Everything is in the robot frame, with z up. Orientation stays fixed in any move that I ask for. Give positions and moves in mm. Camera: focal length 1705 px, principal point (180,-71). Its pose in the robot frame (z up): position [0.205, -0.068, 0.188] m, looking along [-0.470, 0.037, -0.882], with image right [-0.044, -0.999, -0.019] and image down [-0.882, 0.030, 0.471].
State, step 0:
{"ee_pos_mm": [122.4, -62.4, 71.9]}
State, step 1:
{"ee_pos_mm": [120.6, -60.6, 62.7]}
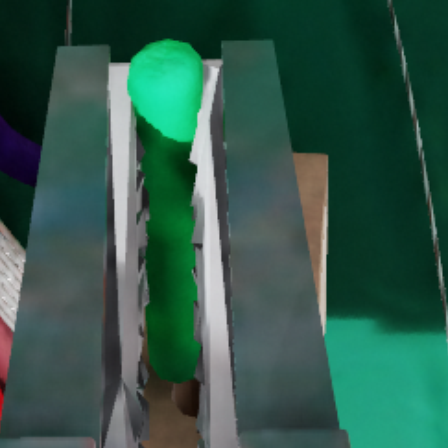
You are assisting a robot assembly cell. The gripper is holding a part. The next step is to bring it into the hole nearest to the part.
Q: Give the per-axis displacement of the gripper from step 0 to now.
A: [-1.8, 1.8, -9.2]
